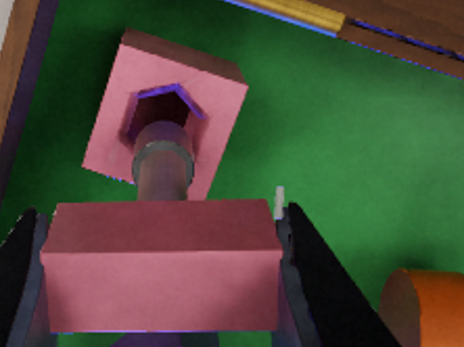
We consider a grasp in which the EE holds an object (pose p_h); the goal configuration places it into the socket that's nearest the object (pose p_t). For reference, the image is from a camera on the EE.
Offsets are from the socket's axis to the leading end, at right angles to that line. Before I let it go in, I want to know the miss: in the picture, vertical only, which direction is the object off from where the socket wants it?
Down

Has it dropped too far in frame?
Yes

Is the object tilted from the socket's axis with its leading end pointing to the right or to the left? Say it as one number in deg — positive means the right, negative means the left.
0

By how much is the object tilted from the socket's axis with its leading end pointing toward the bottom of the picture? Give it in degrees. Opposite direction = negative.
-2

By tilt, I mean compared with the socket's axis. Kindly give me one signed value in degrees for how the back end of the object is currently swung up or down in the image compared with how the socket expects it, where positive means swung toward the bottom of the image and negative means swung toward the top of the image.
+2°
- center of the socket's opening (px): (163,128)
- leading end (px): (163,148)
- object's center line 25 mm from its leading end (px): (162,191)
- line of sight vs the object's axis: 17°
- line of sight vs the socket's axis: 14°
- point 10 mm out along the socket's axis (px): (163,141)
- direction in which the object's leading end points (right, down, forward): [0.07, -0.38, 0.92]

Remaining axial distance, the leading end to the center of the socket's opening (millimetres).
Unclear when looking along the axis: probably 0 to 9 mm. A look from the side would settle it.
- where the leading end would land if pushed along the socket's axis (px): (163,146)
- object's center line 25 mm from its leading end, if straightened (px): (163,188)
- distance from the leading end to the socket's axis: 4 mm
